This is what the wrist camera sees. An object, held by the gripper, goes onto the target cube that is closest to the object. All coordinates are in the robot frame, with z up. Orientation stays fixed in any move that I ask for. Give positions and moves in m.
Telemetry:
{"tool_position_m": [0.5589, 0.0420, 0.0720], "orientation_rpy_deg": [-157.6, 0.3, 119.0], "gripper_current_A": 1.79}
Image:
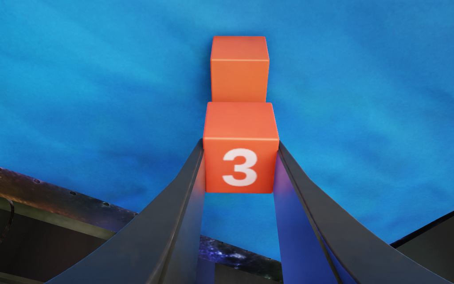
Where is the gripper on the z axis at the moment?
0.0720 m
